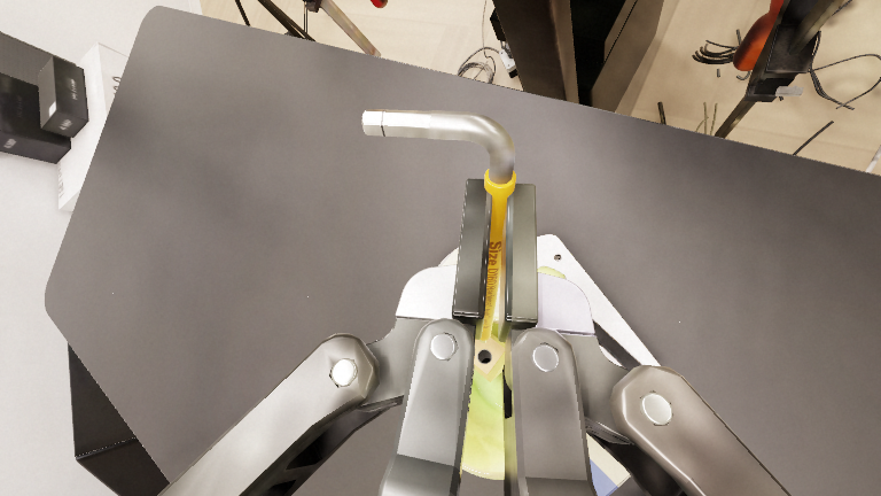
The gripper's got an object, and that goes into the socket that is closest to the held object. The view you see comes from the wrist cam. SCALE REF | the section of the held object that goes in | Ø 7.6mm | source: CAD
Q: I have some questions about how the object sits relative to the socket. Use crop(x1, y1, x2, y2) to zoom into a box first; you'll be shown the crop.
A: crop(430, 280, 550, 400)
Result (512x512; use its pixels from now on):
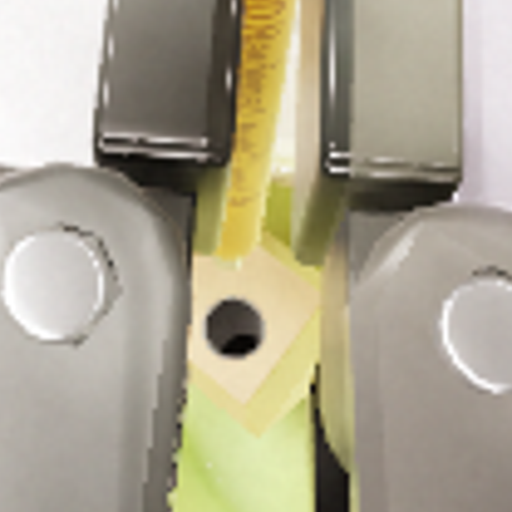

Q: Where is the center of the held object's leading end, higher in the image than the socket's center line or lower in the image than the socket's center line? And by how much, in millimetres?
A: higher, 5.0 mm

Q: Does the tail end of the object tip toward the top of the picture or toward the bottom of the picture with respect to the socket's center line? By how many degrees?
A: up, 0.6 degrees

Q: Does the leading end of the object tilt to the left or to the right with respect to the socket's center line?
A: left

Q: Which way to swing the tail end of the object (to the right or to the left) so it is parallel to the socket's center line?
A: left

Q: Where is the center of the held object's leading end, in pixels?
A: (228, 256)

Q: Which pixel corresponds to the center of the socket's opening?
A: (233, 328)

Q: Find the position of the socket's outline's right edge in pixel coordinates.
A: (262, 326)

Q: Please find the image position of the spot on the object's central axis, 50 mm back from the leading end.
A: (240, 126)

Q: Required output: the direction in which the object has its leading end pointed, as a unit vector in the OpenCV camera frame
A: [0.08, 0.51, 0.86]

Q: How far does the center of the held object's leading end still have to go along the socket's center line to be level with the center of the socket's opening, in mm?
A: Can't tell exactly from nearly end-on: roughly 18 to 42 mm. A look from the side would settle it.

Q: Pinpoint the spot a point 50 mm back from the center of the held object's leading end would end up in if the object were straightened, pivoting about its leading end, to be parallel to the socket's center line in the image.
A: (190, 133)

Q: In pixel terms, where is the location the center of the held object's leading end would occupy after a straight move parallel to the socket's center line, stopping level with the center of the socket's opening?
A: (239, 293)
